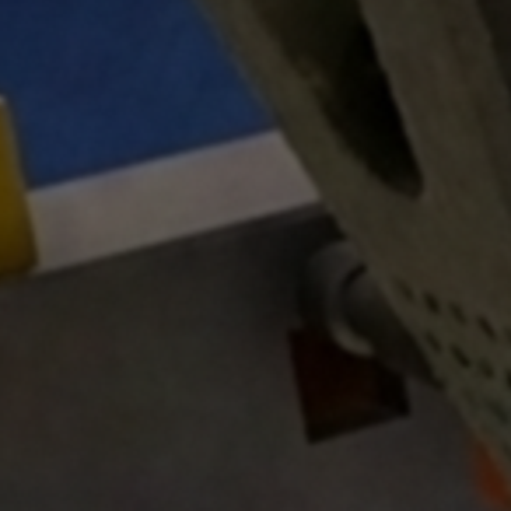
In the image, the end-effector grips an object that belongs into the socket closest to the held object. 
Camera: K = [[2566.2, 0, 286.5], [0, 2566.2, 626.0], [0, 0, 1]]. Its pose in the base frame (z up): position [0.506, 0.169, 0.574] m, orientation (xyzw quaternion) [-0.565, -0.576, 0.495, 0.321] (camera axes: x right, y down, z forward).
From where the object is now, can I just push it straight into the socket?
Not yet. Tilt the object's rear end 3° up in the image, pivoting on its leading end. Move the object 6.1 mm down in the image and 3.3 mm away from the camera. Then slide it straight in.
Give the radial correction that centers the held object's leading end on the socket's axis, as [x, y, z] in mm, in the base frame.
[-0.1, -0.1, -7.0]
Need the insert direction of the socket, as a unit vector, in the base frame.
[-0.84, -0.54, 0.01]
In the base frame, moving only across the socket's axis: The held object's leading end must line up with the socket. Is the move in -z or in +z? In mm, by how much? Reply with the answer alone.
7.0 mm -z
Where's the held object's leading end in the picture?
(339, 290)
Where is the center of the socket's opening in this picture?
(349, 374)
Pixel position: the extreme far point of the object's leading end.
(382, 303)
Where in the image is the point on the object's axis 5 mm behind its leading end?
(365, 301)
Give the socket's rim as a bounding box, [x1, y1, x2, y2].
[285, 302, 411, 445]
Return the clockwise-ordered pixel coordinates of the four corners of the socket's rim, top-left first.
(285, 332), (391, 302), (411, 414), (307, 445)
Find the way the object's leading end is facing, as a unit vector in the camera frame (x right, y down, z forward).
[-0.39, -0.28, 0.88]
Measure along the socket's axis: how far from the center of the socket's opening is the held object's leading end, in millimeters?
1.0 mm
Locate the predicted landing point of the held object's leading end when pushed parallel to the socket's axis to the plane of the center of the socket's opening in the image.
(334, 289)
